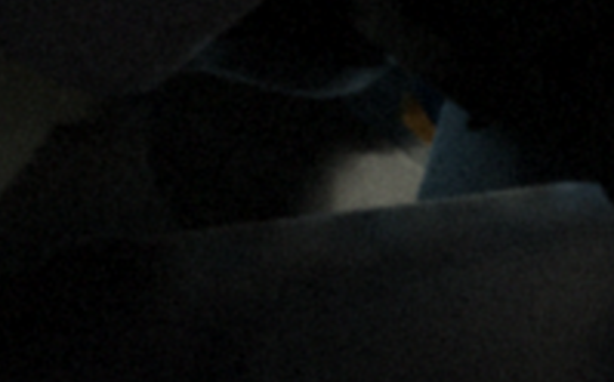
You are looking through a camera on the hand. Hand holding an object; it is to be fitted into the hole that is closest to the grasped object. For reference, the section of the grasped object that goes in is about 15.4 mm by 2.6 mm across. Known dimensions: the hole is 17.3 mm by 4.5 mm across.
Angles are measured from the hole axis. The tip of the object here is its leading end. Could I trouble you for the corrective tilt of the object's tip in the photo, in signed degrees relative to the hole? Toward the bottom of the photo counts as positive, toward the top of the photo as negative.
+5°
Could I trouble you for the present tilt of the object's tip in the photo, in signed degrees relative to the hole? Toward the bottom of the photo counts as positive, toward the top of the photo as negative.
-5°
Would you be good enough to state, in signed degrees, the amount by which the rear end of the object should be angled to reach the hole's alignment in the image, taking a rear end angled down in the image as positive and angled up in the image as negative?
-5°
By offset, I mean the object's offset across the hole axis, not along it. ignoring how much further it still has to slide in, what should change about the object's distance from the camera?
make it farther
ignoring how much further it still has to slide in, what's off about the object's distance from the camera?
it's too close
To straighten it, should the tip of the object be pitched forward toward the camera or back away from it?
The tip should be pitched forward toward the camera.
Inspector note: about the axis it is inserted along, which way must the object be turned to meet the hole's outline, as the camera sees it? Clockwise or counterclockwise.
counterclockwise
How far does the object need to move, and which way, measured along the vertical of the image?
4.0 mm toward the bottom
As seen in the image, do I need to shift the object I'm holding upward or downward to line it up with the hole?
downward
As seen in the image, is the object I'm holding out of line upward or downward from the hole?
upward
